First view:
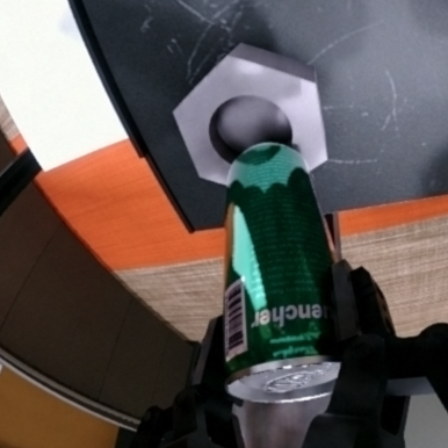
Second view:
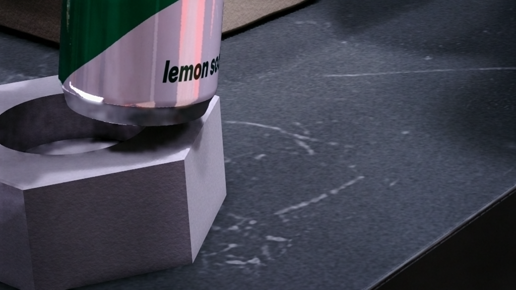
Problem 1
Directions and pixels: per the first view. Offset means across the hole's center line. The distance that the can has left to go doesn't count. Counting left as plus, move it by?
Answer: 17.8 mm

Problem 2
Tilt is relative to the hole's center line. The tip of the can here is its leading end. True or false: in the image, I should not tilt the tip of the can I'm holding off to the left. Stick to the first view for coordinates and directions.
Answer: True

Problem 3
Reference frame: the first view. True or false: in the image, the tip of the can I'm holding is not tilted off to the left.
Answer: False

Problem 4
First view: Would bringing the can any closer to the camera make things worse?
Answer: No

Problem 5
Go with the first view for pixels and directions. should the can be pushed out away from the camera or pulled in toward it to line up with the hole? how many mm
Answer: pulled in toward the camera, 19.2 mm

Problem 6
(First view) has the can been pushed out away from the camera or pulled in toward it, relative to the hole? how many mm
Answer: pushed out away from the camera, 19.2 mm

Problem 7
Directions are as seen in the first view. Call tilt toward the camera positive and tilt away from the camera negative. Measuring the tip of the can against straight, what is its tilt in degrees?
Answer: -3°

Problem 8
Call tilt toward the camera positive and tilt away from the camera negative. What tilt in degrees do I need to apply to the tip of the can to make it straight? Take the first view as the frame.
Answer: +3°
